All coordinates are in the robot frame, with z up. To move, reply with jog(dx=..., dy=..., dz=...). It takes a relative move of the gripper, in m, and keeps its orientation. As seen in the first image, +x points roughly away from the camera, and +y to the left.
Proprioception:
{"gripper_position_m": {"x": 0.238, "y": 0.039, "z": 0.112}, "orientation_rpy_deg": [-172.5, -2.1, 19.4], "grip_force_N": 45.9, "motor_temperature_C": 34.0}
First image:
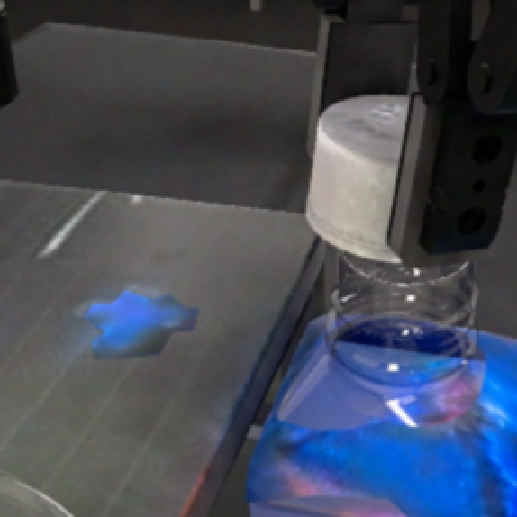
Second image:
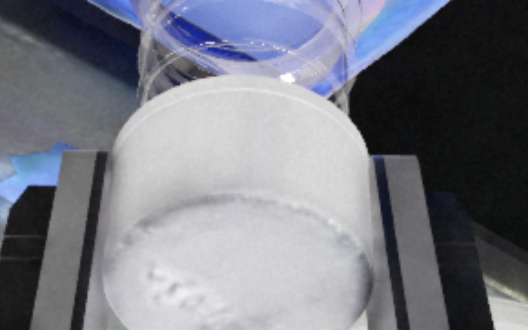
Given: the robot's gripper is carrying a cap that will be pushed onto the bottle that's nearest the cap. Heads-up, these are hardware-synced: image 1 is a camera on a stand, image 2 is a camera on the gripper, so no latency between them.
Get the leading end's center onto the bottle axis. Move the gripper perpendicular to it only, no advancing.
jog(dx=0.001, dy=-0.004, dz=0.000)
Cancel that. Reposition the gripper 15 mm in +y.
jog(dx=0.000, dy=0.015, dz=0.000)
